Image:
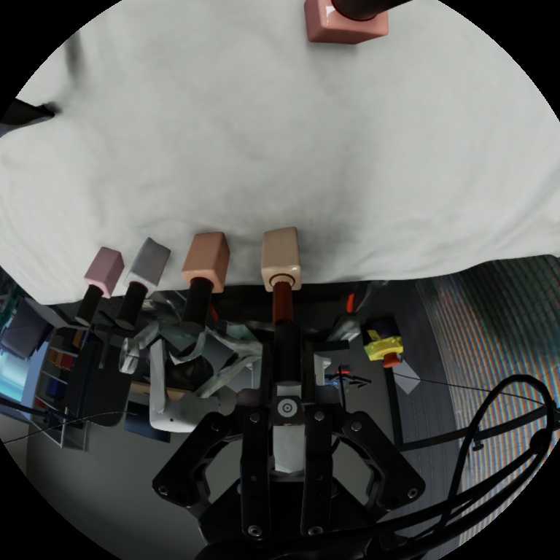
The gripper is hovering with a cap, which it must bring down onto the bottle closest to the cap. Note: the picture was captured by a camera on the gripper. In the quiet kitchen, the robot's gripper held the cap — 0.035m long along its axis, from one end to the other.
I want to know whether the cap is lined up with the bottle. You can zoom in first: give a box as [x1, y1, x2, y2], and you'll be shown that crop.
[230, 290, 340, 400]
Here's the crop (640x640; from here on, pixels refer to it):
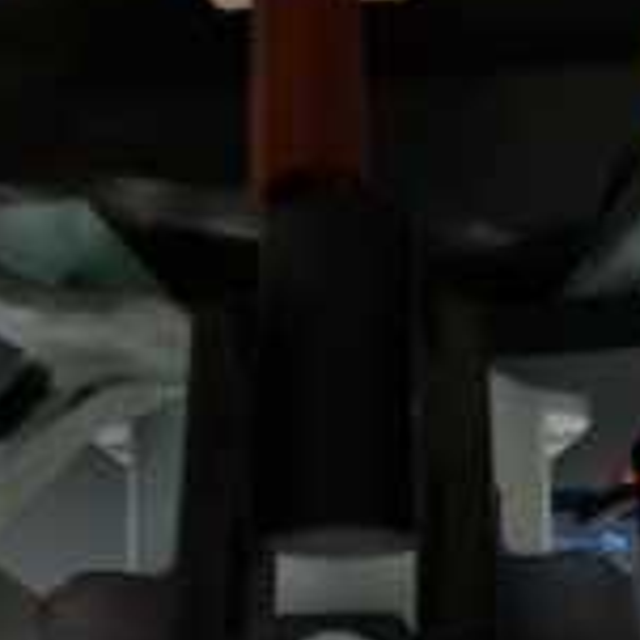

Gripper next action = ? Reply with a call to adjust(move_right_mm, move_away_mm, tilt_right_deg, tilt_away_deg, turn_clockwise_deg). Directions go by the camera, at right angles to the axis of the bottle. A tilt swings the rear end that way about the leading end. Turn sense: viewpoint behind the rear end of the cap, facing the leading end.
adjust(-3.1, -3.2, 1, -1, 0)
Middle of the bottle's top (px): x=309, y=192
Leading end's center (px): x=340, y=226
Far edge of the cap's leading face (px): x=340, y=257
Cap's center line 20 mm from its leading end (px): x=342, y=404
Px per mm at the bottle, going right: 9.4
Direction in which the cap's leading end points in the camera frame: [0.01, -0.79, 0.61]
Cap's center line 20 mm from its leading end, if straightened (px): x=345, y=403
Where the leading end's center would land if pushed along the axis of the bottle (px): x=339, y=205
